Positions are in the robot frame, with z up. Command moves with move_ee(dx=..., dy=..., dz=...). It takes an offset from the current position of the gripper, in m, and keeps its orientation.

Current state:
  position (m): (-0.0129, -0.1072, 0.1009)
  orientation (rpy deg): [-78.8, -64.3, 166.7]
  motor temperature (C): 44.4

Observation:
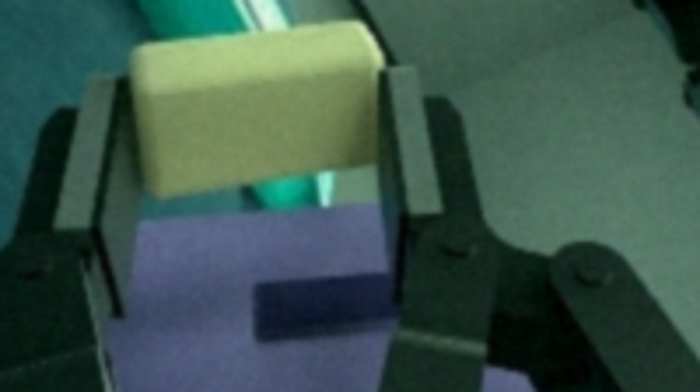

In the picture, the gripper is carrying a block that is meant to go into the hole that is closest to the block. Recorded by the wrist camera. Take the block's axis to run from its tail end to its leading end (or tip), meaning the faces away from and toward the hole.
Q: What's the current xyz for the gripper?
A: (-0.0129, -0.1072, 0.1009)
